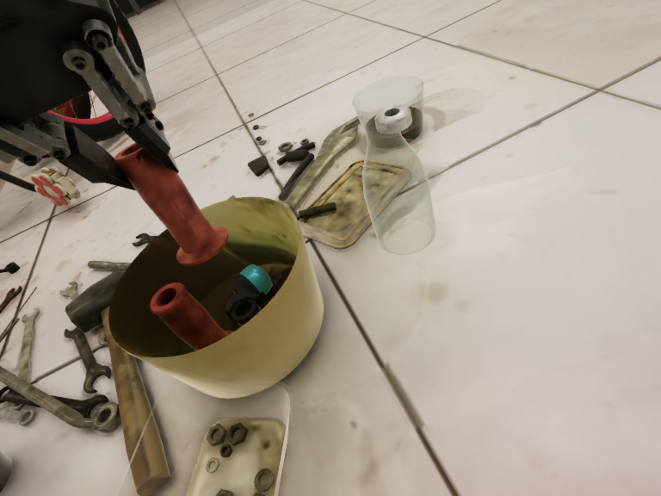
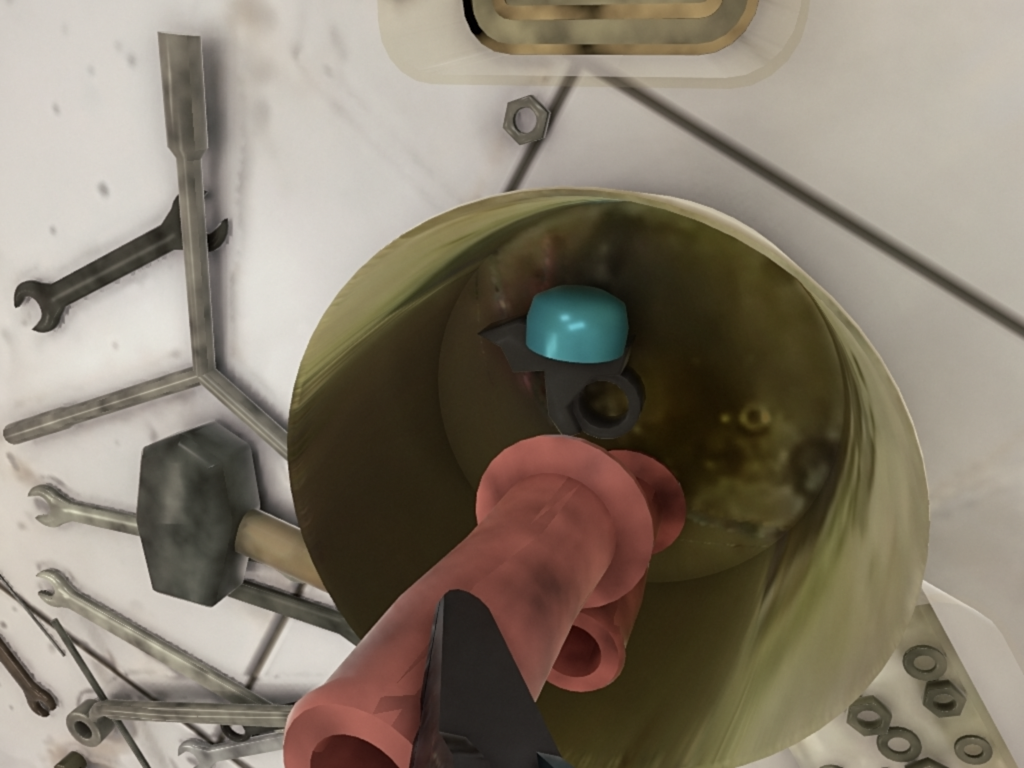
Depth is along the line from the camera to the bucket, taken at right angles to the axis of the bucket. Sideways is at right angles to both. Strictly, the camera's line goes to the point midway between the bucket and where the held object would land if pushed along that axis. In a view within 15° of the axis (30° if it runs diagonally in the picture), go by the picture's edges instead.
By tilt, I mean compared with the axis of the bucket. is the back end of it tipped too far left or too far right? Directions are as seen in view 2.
left
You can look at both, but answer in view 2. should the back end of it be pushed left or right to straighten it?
right
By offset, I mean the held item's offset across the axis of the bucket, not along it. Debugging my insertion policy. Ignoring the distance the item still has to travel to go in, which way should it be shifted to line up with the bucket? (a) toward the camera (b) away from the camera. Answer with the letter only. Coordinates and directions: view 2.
b
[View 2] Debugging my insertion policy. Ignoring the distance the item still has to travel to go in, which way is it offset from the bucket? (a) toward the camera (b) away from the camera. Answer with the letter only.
a
